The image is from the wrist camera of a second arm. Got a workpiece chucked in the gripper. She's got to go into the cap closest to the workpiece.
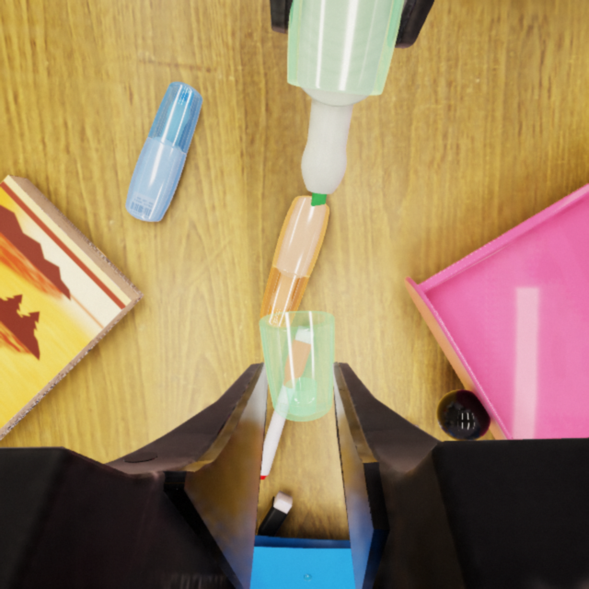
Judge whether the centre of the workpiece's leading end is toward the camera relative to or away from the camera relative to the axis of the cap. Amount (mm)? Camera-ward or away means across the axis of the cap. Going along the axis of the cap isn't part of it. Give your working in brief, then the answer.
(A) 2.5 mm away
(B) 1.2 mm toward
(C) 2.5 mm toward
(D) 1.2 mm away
Leading end at (317, 206), cap at (296, 319)
Gap along the axis ≈ 36.1 mm
Pushed straight in, it lands at (322, 315)
Its miss has a component of 3.1 px away from the camera
Scale that way ≈ 1.23 px/mm
Offset = 3.1 / 1.23 = 2.5 mm
Answer: A
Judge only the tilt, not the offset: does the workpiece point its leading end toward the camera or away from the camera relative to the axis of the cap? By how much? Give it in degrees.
away, 13°
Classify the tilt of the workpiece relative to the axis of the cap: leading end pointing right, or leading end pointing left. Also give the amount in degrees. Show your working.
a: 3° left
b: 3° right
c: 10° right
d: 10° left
Leading end at (317, 206)
50 mm back along its center line: (345, 13)
If it were straight, that would be at (309, 16)
The difference has a component of 33.3 px right
At about 3.97 px/mm, that's 33.3 / 3.97 = 8.4 mm
Its tail end leans asin(8.4 / 50) = 10° that way, so its leading end points left
Answer: d
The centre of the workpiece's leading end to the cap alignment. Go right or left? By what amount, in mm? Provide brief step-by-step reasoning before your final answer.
Leading end at (317, 206), cap at (296, 319)
Gap along the axis ≈ 36.1 mm
Pushed straight in, it lands at (322, 315)
Its miss has a component of 25.6 px right
Scale that way ≈ 3.01 px/mm
Offset = 25.6 / 3.01 = 8.5 mm
Answer: left, 8.5 mm
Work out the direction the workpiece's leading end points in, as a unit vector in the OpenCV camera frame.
[-0.11, 0.83, 0.55]
